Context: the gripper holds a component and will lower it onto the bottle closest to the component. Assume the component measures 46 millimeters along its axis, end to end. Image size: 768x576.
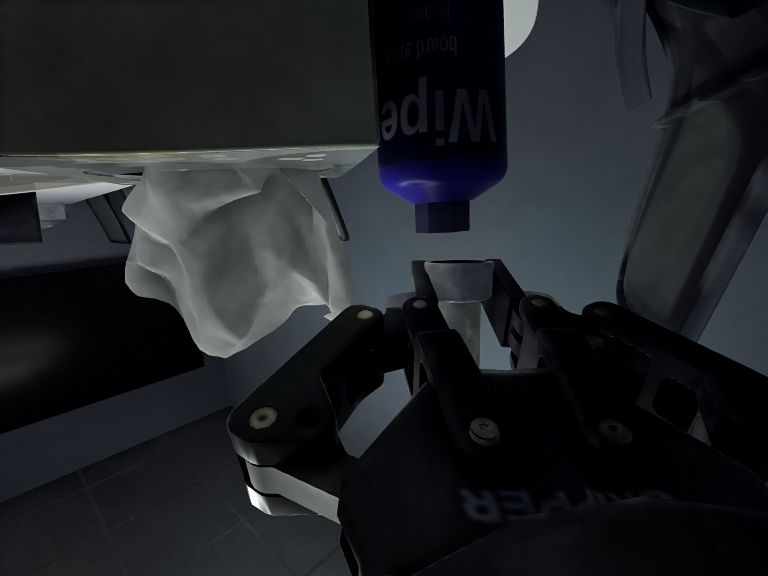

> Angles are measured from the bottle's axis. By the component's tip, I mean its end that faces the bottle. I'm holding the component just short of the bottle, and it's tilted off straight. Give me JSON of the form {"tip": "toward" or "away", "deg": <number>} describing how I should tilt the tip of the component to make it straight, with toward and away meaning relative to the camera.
{"tip": "toward", "deg": 5.4}
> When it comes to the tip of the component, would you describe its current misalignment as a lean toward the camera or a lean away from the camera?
Away
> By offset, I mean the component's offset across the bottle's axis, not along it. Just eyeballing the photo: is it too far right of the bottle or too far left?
It's too far right.
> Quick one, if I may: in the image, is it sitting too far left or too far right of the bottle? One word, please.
right
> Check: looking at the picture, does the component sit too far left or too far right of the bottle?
Too far right
